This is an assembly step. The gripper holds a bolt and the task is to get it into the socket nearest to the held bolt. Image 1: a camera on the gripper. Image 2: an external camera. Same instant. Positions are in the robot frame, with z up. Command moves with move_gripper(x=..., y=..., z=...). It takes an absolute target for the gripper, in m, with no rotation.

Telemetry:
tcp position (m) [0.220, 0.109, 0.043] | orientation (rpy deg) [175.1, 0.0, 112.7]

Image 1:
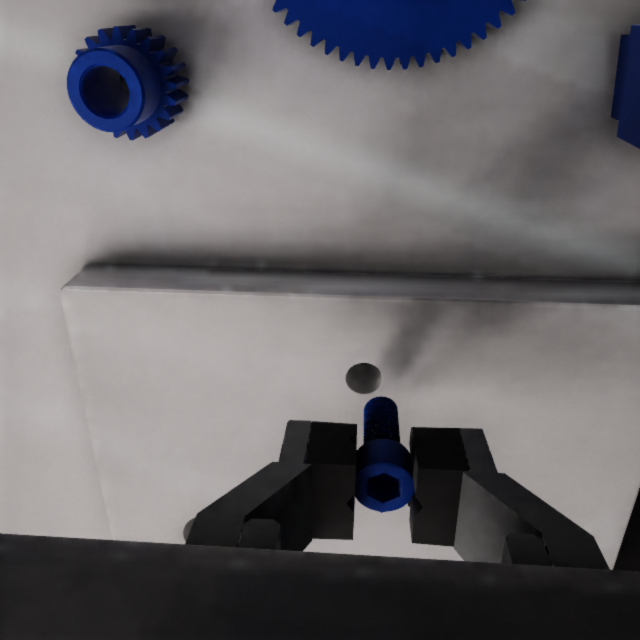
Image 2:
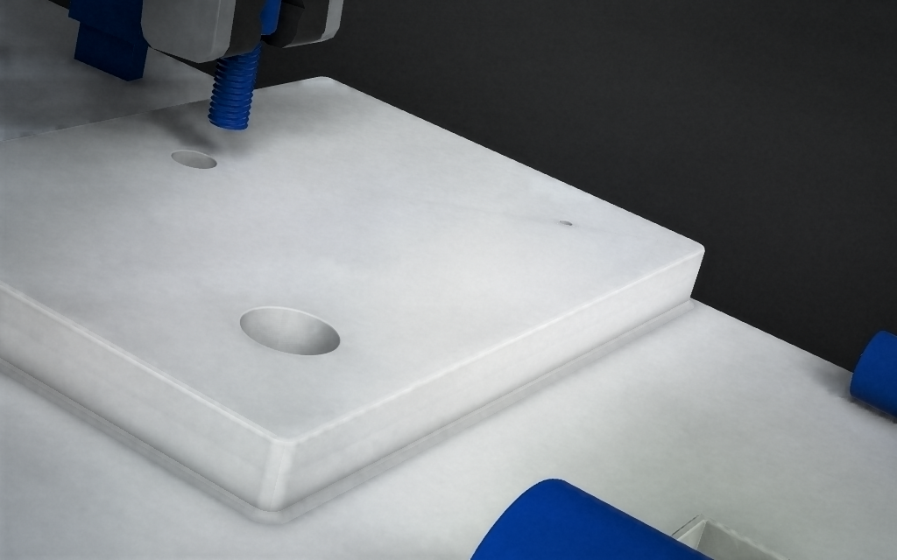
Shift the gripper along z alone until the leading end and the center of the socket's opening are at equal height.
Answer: move_gripper(x=0.220, y=0.109, z=0.035)
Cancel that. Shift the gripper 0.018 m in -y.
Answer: move_gripper(x=0.220, y=0.091, z=0.043)
